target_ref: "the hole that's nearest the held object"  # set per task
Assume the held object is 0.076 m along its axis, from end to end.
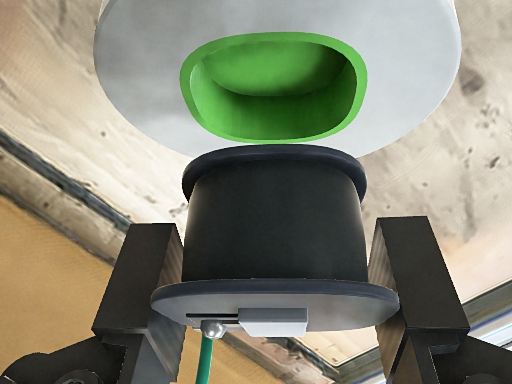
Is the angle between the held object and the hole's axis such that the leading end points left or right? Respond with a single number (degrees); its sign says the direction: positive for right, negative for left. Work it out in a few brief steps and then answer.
Leading end at x=273, y=191
20 mm back along its center line: x=274, y=307
If it were straight, that would be at x=273, y=308
The difference has a component of 1.2 px right
At about 6.4 px/mm, that's 1.2 / 6.4 = 0.2 mm
Its rear end leans asin(0.2 / 20) = 1° that way, so its leading end points left
Final answer: -1

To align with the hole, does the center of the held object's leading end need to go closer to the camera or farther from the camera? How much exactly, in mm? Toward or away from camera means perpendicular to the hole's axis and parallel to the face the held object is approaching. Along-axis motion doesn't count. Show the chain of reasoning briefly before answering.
Leading end at x=273, y=191, hole at x=273, y=99
Gap along the axis ≈ 21.2 mm
Pushed straight in, it lands at x=274, y=92
Its miss has a component of 7.2 px closer to the camera
Scale that way ≈ 3.01 px/mm
Offset = 7.2 / 3.01 = 2.4 mm
Final answer: 2.4 mm farther

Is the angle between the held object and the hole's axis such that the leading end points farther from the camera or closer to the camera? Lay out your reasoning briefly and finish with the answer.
Leading end at x=273, y=191
20 mm back along its center line: x=274, y=307
If it were straight, that would be at x=273, y=308
The difference has a component of 1.0 px closer to the camera
At about 0.65 px/mm, that's 1.0 / 0.65 = 1.5 mm
Its rear end leans asin(1.5 / 20) = 4° that way, so its leading end points farther from the camera
Final answer: Farther
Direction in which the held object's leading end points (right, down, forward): [0.02, -0.89, 0.45]
